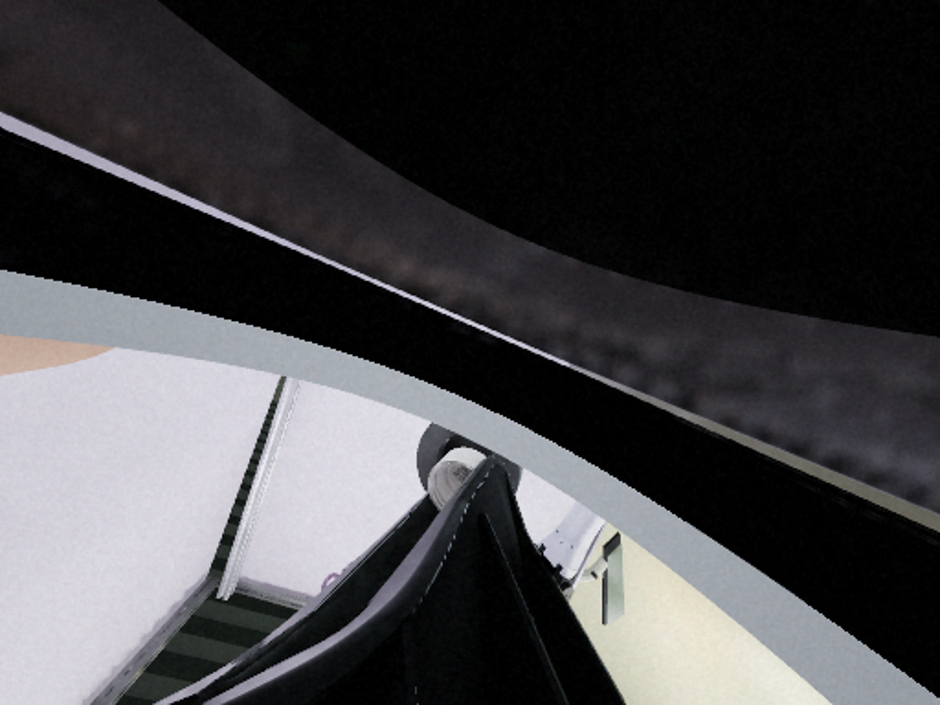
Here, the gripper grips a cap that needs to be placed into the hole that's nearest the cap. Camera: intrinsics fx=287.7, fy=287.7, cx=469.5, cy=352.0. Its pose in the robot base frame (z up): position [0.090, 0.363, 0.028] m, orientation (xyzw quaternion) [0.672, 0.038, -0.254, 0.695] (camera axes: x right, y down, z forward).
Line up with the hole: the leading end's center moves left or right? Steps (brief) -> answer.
Leading end at x=469, y=474, hole at x=465, y=465
Gap along the axis ≈ 8.6 mm
Pushed straight in, it lands at x=474, y=468
Its miss has a component of 9.4 px right
Scale that way ≈ 1.87 px/mm
Offset = 9.4 / 1.87 = 5.0 mm
Final answer: Left

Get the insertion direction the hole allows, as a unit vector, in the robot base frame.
[0.00, -1.00, 0.00]

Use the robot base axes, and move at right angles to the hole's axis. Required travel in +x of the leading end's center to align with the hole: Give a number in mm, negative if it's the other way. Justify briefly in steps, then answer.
Move right ≈ -5.0 mm, along [0.91, 0.00, -0.41]
Move down in the image ≈ -0.7 mm, along [0.41, 0.00, 0.91]
x: -5.0 × 0.91 + -0.7 × 0.41 = -4.8 mm
Final answer: -4.8

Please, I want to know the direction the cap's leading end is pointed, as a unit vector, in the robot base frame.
[-0.04, -0.98, -0.21]

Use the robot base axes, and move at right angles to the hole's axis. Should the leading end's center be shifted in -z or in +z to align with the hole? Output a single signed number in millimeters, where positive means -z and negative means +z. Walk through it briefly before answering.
Move right ≈ -5.0 mm, along [0.91, 0.00, -0.41]
Move down in the image ≈ -0.7 mm, along [0.41, 0.00, 0.91]
z: -5.0 × -0.41 + -0.7 × 0.91 = 1.4 mm
Final answer: -1.4

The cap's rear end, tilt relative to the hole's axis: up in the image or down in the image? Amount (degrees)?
12° down

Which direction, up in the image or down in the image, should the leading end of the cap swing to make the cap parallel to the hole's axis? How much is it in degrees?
12° down
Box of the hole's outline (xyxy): [436, 434, 495, 497]
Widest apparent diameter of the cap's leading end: 62 px
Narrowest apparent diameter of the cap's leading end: 49 px
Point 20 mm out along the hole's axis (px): x=450, y=481
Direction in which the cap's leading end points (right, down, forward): [0.35, -0.18, 0.92]
